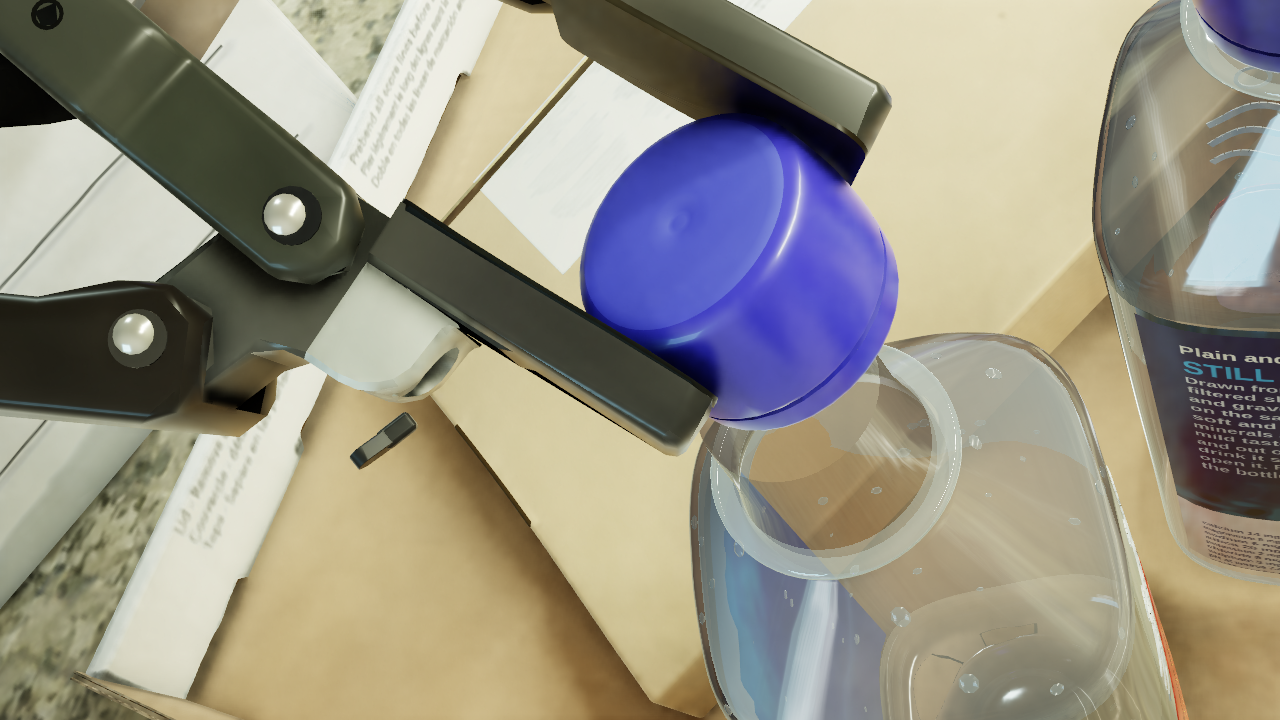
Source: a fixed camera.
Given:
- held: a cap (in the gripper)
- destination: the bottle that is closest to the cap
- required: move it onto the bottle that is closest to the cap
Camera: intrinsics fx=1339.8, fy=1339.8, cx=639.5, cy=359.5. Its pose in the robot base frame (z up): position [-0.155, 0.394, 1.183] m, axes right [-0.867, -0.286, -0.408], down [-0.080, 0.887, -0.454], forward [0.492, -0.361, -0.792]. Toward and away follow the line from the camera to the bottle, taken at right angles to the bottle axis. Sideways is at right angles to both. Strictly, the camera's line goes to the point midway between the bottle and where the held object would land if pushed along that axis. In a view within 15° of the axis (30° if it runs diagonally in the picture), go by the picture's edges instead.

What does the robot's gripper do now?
Tilt the cap's back end 9.7° right and 7.3° towards the camera, pivoting on its lower end. Move the cap 5 mm left and 4 mm towards the camera. Then guide it straight on.
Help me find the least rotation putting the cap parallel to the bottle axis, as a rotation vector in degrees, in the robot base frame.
[2, -12, 0]
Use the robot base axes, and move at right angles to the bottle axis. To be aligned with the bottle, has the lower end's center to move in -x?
No
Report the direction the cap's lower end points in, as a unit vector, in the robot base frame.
[-0.21, -0.03, -0.98]
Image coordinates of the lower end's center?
[787, 317]
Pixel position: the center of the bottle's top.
[784, 392]
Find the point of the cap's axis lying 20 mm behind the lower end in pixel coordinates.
[689, 231]
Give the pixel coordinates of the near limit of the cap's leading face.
[844, 401]
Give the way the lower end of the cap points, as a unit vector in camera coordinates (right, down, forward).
[0.59, 0.43, 0.68]
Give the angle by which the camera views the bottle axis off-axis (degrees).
32.6°
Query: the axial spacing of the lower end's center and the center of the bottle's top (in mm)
7 mm
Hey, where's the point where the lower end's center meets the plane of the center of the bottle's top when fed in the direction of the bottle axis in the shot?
[806, 346]
